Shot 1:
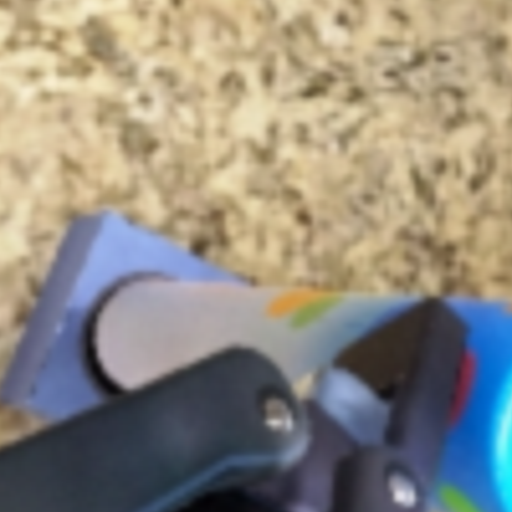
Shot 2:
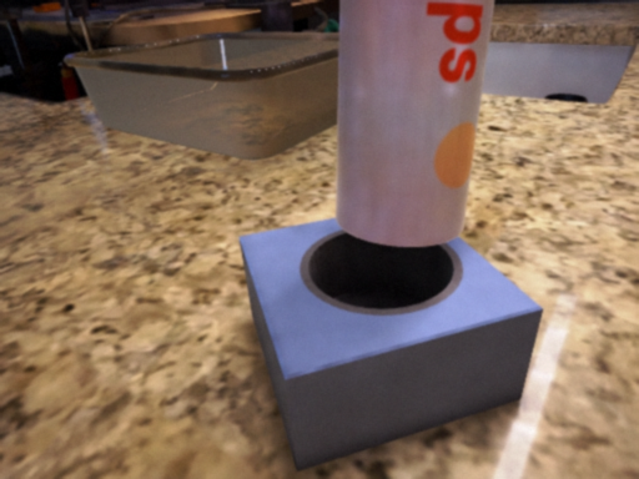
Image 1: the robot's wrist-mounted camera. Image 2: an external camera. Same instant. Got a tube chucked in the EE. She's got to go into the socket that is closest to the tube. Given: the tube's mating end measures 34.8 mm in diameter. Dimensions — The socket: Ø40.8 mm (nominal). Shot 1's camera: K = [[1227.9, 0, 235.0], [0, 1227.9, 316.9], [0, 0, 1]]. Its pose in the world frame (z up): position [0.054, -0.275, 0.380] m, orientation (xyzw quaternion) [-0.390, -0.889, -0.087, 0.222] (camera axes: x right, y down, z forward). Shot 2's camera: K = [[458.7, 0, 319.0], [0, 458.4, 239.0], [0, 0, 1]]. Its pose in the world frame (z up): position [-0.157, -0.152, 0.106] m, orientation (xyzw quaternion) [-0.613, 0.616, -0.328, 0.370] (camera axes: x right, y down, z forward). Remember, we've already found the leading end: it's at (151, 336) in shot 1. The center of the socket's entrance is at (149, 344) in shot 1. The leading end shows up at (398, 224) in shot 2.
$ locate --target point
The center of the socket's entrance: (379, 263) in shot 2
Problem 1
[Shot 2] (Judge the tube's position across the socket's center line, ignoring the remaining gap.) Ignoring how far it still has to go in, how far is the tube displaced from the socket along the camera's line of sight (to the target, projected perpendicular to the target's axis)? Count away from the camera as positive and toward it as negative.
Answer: +1.9 mm
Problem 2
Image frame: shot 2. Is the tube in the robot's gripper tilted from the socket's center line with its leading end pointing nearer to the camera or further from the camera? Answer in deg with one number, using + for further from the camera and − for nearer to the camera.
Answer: -8.8
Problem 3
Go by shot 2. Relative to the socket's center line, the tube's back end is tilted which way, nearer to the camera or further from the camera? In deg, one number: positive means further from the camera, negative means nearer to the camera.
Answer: 8.8
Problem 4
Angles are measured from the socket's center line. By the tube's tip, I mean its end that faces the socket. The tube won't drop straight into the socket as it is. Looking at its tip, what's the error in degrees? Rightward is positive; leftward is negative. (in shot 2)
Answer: -3.1°
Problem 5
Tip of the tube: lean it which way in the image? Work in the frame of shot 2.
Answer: Right
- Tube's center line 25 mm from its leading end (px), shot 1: (174, 341)
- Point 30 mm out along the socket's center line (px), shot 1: (191, 344)
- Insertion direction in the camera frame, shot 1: [-0.46, 0.02, 0.89]
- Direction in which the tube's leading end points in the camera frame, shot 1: [-0.32, -0.04, 0.95]
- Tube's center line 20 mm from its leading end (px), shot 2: (404, 151)
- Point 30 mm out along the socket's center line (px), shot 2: (381, 164)
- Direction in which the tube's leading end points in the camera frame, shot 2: [-0.02, 0.92, 0.38]
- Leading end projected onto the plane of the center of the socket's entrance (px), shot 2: (396, 260)
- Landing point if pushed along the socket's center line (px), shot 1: (135, 336)
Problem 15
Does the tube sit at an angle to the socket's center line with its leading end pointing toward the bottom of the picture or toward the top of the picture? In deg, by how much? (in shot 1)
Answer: 3.4° up
